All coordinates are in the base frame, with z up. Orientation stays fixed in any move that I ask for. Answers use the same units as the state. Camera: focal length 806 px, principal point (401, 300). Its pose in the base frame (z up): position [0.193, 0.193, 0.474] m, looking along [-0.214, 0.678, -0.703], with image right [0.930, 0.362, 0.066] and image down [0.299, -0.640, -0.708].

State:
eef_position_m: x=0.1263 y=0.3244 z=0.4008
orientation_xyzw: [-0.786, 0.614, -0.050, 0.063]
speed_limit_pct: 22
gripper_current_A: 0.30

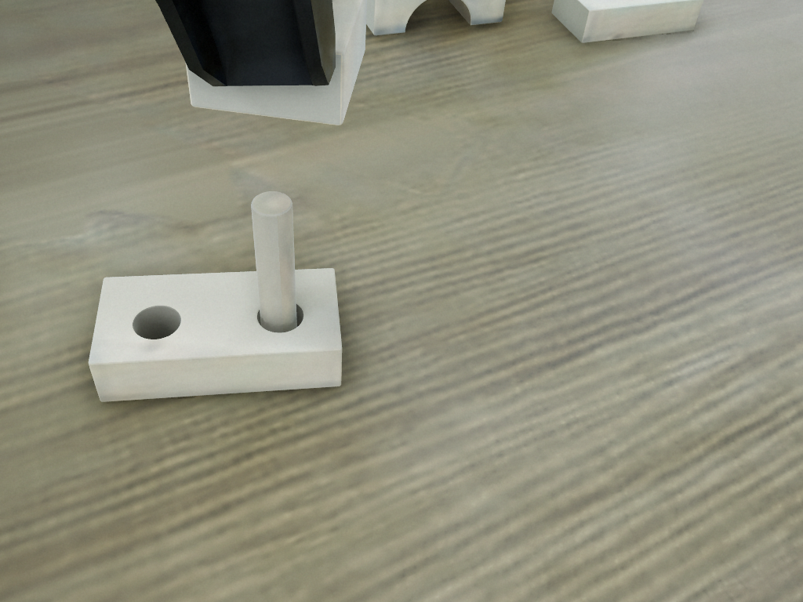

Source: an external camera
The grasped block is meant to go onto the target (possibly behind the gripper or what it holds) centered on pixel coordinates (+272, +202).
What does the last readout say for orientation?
[-0.786, 0.614, -0.050, 0.063]
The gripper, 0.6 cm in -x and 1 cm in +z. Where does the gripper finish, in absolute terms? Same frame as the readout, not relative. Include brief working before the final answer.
Now at x=0.1263 y=0.3244 z=0.4008
Move by x=-0.0060 y=0.0000 z=0.0100
x: 0.1263 - 0.0060 = 0.1203
y: 0.3244 + 0.0000 = 0.3244
z: 0.4008 + 0.0100 = 0.4108
Answer: x=0.1203 y=0.3244 z=0.4108
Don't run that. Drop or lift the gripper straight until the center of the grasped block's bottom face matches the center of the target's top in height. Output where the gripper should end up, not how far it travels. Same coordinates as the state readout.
x=0.1263 y=0.3244 z=0.3720
